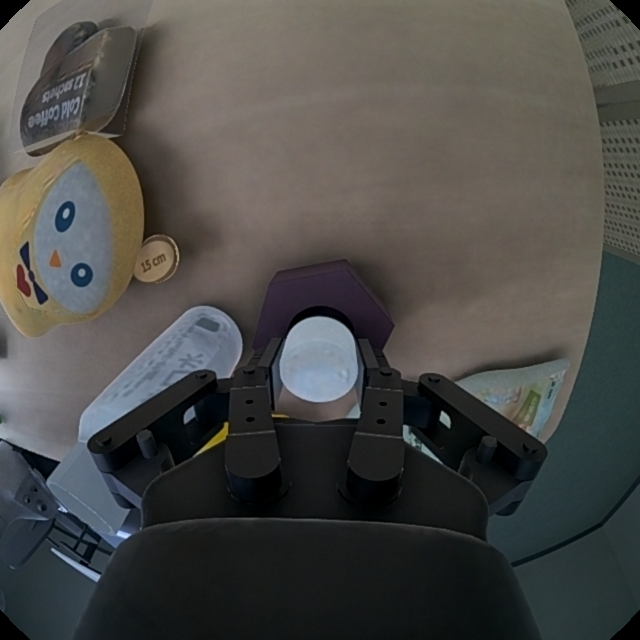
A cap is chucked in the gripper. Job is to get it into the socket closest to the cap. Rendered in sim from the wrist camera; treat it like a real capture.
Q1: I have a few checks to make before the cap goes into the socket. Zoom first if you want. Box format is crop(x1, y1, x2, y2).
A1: crop(260, 300, 380, 420)
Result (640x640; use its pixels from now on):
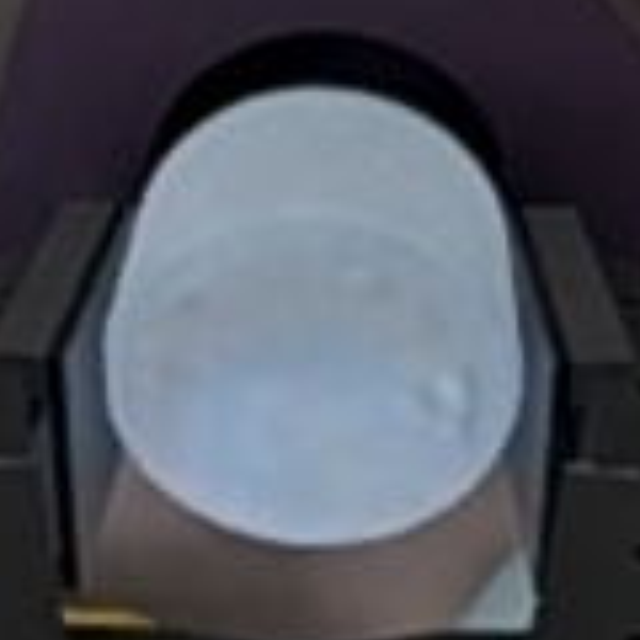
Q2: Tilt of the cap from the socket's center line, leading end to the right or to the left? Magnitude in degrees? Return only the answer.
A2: 0°
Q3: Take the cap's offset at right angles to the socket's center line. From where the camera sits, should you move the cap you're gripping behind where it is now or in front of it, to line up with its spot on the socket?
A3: In front
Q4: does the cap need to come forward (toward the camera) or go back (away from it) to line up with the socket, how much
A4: forward, 2 mm
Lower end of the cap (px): (322, 250)
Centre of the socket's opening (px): (325, 202)
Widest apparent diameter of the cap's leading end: 368 px
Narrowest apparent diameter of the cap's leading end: 316 px
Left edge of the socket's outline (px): (142, 183)
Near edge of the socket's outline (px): (342, 31)
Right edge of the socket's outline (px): (508, 220)
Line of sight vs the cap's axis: 31°
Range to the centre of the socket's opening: 16.6 cm
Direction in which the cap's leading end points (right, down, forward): [0.05, -0.43, 0.90]
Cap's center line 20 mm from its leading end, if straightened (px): (311, 360)
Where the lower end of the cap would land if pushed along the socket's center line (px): (325, 216)
